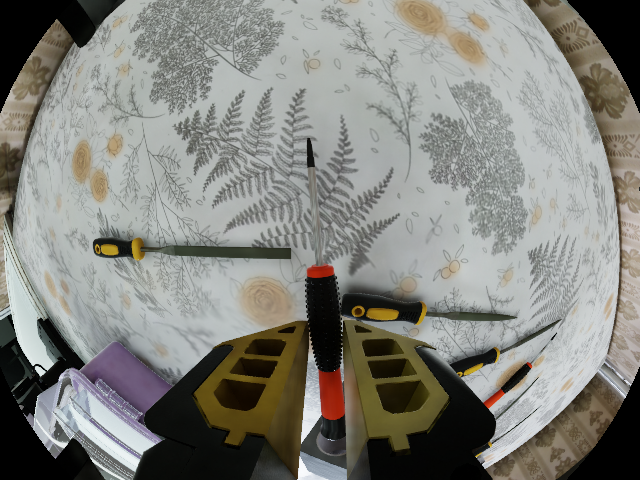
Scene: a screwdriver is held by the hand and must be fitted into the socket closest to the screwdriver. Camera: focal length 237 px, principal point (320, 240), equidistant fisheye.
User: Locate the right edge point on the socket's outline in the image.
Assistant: (354, 436)
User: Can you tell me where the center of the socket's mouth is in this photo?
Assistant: (336, 439)
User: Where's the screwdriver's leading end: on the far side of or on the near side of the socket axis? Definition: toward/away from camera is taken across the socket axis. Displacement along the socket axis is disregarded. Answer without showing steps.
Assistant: Near side
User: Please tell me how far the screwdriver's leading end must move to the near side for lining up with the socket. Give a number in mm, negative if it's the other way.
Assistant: -1.9
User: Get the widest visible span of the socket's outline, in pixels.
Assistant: 36
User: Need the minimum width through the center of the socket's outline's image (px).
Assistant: 29
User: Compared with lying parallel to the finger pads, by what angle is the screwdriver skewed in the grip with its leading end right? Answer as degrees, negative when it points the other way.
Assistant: +4
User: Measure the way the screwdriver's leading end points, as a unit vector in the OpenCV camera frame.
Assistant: [0.09, 0.99, 0.09]
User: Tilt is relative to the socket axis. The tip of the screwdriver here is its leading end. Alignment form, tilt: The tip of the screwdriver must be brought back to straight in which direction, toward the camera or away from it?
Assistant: The tip must be brought back 9° away from the camera.
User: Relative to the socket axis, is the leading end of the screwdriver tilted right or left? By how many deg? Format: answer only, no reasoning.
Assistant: 2° left
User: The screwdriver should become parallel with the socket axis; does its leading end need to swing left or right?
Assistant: Right
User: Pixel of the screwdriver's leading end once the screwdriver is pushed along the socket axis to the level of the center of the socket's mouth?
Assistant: (336, 442)
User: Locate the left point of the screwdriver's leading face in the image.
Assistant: (320, 432)
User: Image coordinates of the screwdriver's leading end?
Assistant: (335, 430)
